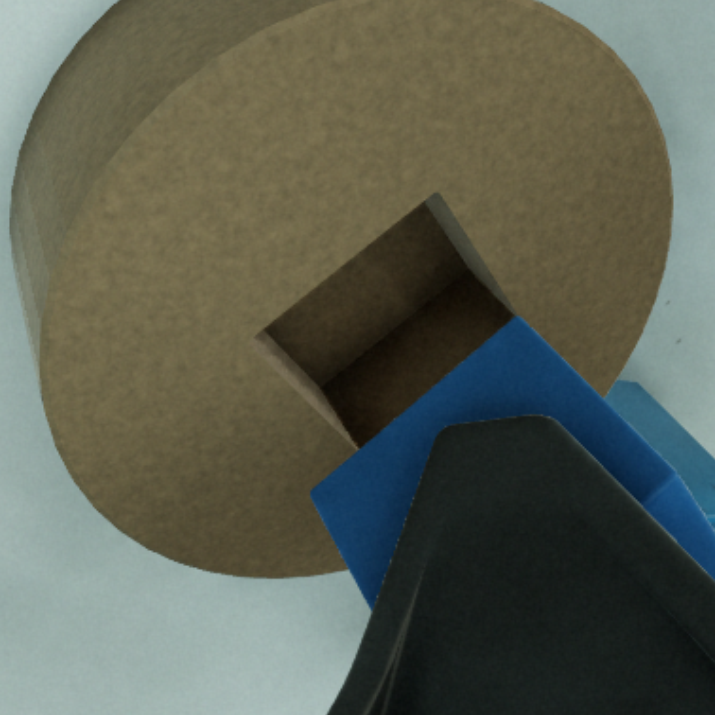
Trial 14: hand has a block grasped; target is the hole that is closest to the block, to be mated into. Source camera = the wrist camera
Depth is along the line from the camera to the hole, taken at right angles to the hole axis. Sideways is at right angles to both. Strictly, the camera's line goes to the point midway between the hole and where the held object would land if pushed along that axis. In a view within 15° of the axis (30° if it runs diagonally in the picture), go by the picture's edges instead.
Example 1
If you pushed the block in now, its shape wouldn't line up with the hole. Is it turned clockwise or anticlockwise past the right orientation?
It's turned anticlockwise past it.
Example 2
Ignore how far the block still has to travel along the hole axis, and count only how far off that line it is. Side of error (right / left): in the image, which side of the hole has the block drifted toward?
Left
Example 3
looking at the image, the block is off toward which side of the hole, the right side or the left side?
the left side
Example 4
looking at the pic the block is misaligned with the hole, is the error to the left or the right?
to the left
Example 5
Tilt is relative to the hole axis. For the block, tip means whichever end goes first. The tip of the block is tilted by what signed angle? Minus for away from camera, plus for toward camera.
-5°
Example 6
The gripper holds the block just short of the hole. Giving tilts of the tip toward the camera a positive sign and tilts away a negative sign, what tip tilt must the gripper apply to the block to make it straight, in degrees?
+5°
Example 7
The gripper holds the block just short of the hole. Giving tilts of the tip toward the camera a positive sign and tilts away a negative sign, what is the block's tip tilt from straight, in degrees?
-5°
